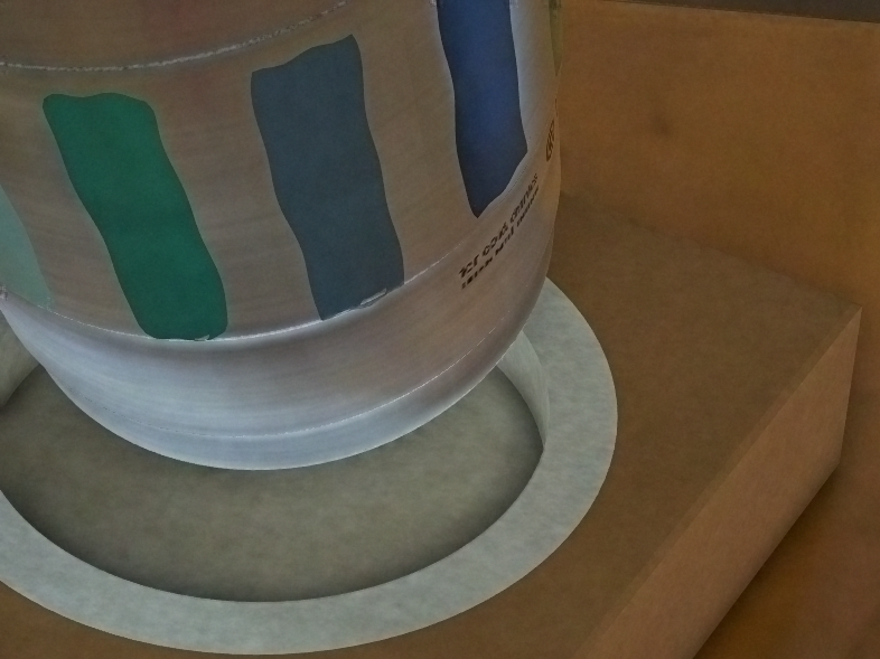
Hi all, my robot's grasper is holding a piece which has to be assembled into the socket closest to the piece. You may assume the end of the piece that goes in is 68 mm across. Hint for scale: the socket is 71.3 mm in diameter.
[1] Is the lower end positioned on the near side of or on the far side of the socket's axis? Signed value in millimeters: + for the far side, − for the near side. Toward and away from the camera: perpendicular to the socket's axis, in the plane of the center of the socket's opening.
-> +2.3
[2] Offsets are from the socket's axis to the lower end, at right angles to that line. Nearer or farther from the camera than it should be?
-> farther
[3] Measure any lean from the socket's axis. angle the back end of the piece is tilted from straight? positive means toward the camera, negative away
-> +15°
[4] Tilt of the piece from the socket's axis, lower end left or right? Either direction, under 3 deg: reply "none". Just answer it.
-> Right
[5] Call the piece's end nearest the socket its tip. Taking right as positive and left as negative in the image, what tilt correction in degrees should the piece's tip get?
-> -10°
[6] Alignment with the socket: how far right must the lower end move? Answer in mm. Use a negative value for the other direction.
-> -2.8
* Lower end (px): [287, 245]
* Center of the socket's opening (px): [265, 400]
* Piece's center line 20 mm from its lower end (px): [257, 145]
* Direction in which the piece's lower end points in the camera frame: [0.10, 0.53, 0.84]
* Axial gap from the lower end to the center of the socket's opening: 23.1 mm
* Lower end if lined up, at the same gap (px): [263, 257]
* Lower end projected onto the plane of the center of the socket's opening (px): [288, 388]
